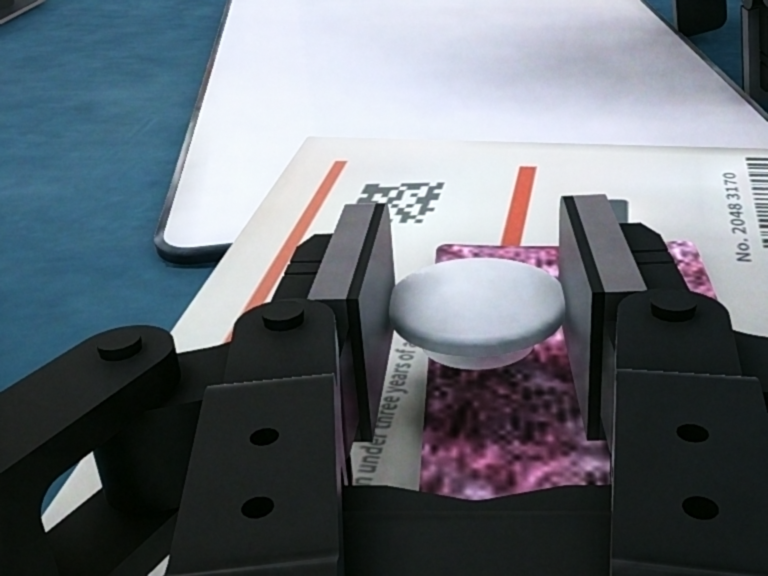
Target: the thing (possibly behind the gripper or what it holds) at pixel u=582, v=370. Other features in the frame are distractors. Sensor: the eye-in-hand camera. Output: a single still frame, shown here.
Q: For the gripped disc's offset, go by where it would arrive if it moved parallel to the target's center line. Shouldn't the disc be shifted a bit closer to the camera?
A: No
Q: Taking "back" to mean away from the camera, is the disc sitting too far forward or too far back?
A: too far forward
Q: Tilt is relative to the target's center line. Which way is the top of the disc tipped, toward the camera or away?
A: away
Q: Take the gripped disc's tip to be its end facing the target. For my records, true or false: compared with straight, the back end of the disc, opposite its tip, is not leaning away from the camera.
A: False
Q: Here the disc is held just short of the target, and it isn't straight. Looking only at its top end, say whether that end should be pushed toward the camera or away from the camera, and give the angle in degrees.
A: Toward the camera, 8°
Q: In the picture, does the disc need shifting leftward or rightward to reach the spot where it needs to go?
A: It needs shifting rightward.
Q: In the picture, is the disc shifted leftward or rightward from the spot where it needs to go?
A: It's shifted leftward.
